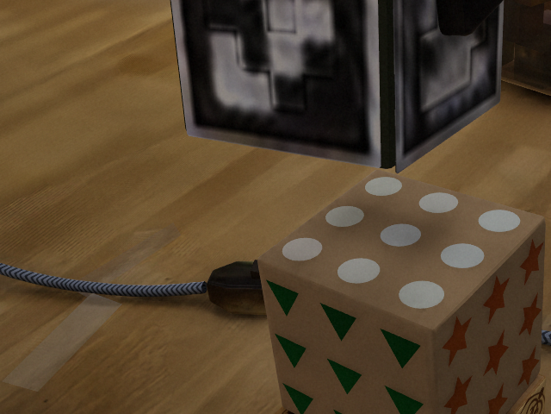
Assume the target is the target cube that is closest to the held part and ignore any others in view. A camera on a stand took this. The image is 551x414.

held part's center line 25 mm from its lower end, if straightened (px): (336, 20)

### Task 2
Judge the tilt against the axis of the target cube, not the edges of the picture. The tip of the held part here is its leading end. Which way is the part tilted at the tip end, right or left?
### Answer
Left

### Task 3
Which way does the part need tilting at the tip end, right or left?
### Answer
Right

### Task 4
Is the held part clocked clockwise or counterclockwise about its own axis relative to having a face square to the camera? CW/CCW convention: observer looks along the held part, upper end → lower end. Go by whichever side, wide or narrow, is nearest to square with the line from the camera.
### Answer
clockwise
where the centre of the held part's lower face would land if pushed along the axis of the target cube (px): (358, 246)
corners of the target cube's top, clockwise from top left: (256, 253), (375, 166), (545, 212), (434, 323)

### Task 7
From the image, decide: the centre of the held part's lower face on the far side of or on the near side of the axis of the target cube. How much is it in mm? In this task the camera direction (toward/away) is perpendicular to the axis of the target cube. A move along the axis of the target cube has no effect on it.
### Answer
near side, 5 mm

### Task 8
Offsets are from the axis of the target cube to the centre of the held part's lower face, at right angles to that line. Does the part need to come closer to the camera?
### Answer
No.

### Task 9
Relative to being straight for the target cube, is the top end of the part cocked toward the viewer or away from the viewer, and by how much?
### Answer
Away from the viewer, 7°

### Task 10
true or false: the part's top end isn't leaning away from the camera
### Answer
false
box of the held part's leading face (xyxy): [183, 78, 500, 179]
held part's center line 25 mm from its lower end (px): (342, 16)

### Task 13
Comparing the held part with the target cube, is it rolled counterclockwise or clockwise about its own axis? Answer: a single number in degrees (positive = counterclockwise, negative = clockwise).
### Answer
6
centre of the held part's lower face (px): (346, 120)
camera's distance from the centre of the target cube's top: 22.8 cm
